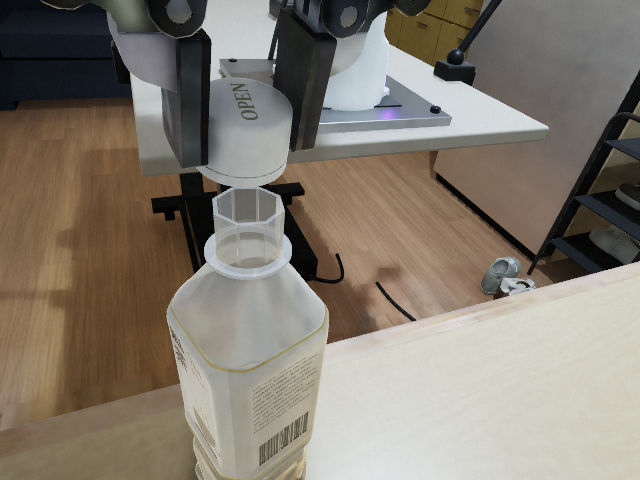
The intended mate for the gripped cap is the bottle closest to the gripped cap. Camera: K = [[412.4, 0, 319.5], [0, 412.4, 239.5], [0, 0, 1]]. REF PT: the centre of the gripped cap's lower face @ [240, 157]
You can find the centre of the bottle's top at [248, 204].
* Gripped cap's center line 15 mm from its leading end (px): [243, 118]
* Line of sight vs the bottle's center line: 57°
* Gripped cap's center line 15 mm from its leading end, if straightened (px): [239, 113]

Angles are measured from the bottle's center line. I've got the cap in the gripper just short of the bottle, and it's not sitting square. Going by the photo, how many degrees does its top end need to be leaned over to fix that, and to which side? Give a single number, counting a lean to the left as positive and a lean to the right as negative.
5°

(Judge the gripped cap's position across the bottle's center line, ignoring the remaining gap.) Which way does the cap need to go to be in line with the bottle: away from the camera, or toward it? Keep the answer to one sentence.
It needs to go toward the camera.

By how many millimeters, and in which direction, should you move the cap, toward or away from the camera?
5.1 mm toward the camera

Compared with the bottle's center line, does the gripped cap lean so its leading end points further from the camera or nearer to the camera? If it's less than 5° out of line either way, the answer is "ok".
Further

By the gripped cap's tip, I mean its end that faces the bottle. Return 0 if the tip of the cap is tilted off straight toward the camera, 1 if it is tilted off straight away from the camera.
1
